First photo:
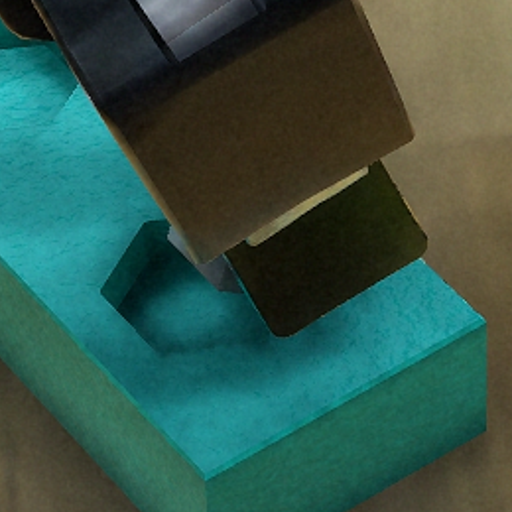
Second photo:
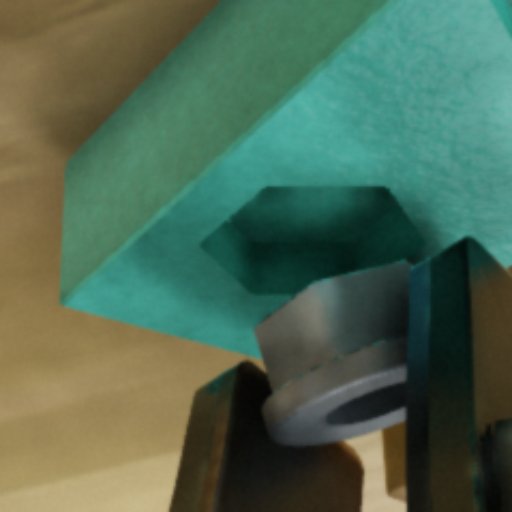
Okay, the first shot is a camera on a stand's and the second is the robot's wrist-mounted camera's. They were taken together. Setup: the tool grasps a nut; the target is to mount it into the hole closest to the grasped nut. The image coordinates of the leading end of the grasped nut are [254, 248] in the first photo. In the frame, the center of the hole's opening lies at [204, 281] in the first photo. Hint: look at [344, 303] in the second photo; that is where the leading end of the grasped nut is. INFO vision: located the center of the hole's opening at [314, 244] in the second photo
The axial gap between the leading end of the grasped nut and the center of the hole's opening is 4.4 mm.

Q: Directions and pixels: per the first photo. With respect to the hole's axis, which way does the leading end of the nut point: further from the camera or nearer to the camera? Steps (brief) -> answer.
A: Leading end at [254, 248]
10 mm back along its center line: [270, 182]
If it were straight, that would be at [251, 190]
The difference has a component of 9.1 px further from the camera
At about 6.14 px/mm, that's 9.1 / 6.14 = 1.5 mm
Its tail end leans asin(1.5 / 10) = 9° that way, so its leading end points nearer to the camera
Answer: Nearer
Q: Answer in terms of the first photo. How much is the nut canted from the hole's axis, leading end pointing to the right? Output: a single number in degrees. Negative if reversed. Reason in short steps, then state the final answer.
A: Leading end at [254, 248]
10 mm back along its center line: [270, 182]
If it were straight, that would be at [251, 190]
The difference has a component of 19.5 px to the right
At about 8.51 px/mm, that's 19.5 / 8.51 = 2.3 mm
Its tail end leans asin(2.3 / 10) = 13° that way, so its leading end points to the left
Answer: -13
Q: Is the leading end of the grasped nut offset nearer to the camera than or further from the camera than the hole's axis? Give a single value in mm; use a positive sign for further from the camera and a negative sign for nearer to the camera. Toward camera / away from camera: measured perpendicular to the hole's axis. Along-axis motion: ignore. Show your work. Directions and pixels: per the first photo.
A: The first photo: leading end at [254, 248], hole at [204, 281]
The second photo: leading end at [344, 303], hole at [314, 244]
Let g be the gap along the axis, d the offset away from the first photo's camera, and s the offset to the right in the first photo
s ≈ 6.2 mm
In the first photo it looks 3.6 mm out along the axis: 0.68 g + 0.74 d - 0.01 s = 3.6
In the second photo it looks 6.7 mm out along the axis: 0.85 g - 0.15 d + 0.51 s = 6.7
Solving: g = 4.3 mm, d = 1.0 mm
Answer: 1.0
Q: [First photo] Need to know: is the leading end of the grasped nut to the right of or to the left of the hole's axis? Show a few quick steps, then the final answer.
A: Leading end at [254, 248], hole at [204, 281]
Gap along the axis ≈ 4.4 mm
Pushed straight in, it lands at [255, 273]
Its miss has a component of 51.5 px to the right
Scale that way ≈ 8.36 px/mm
Offset = 51.5 / 8.36 = 6.2 mm
Answer: Right
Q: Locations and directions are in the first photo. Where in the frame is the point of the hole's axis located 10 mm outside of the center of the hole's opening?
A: [200, 224]
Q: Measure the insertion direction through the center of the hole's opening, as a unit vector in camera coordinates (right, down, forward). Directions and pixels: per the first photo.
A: [0.06, 0.71, 0.70]
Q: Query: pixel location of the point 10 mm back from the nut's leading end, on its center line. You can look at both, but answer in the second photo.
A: [373, 389]
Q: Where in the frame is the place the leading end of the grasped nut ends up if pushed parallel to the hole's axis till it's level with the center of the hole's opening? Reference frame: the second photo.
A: [340, 268]
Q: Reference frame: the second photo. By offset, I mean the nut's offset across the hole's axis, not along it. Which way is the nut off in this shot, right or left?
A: It's off to the right.
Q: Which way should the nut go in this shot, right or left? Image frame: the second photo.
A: It should go left.
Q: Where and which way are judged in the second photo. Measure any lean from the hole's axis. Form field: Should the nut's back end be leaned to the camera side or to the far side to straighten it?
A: The back end should be leaned 11° to the camera side.
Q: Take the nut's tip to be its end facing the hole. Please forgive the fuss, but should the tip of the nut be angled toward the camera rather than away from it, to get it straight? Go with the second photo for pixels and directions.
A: No
